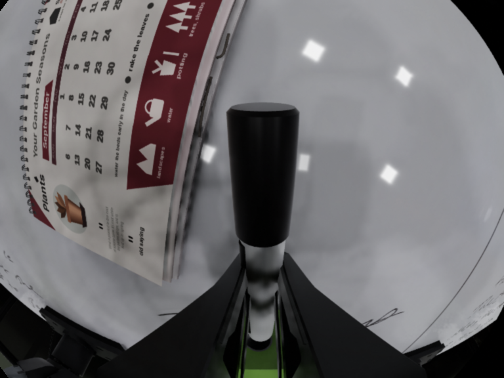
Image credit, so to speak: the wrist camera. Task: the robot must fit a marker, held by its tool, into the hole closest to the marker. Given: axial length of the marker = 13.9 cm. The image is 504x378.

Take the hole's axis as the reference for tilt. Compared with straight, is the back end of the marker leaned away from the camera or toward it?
Toward the camera

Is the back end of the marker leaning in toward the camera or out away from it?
toward

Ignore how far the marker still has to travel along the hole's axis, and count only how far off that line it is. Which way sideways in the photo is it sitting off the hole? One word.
right

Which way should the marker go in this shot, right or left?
It should go left.
